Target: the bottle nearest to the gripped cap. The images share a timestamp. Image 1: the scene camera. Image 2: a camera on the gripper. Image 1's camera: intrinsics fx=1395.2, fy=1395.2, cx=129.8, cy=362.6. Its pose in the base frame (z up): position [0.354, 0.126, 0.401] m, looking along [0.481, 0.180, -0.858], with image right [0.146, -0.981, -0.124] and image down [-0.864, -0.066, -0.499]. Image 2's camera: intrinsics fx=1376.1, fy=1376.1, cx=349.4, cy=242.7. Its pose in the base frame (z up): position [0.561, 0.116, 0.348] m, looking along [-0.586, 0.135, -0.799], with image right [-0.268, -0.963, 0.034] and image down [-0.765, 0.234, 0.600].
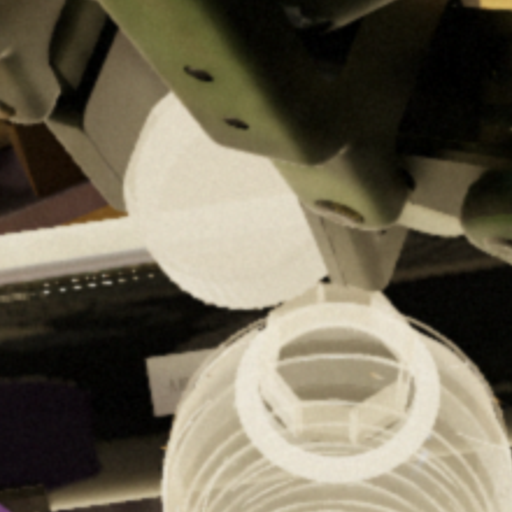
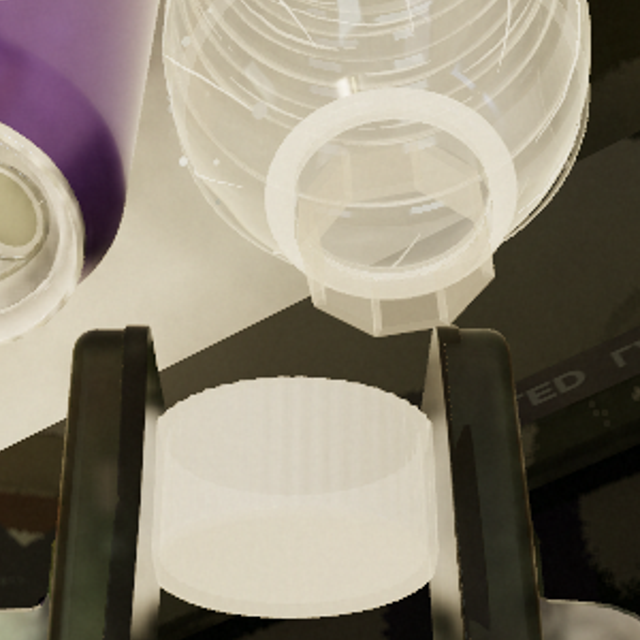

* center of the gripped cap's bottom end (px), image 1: (250, 205)
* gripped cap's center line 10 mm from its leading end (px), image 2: (293, 537)
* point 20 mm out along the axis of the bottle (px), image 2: (410, 375)
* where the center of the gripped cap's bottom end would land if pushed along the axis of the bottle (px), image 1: (260, 322)

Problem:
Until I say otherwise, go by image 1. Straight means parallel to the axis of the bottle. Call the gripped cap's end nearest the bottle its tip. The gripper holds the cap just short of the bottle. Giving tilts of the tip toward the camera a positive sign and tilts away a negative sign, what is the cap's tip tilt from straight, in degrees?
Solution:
-18°
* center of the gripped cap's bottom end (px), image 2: (293, 444)
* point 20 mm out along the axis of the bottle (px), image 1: (338, 274)

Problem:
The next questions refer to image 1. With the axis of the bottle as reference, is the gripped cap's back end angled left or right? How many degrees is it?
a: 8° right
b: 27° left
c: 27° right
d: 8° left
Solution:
d

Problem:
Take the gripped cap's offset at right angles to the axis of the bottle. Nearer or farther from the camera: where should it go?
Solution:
nearer

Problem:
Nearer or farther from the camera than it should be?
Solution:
farther
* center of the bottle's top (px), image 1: (337, 347)
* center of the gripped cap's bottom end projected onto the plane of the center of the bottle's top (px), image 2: (293, 262)
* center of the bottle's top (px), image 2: (398, 262)
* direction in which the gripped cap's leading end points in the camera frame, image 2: [-0.02, -0.83, 0.56]
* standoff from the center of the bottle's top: 30.1 mm

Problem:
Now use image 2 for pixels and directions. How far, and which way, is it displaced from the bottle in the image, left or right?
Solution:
12.5 mm left

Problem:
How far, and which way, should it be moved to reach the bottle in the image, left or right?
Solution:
12.5 mm right
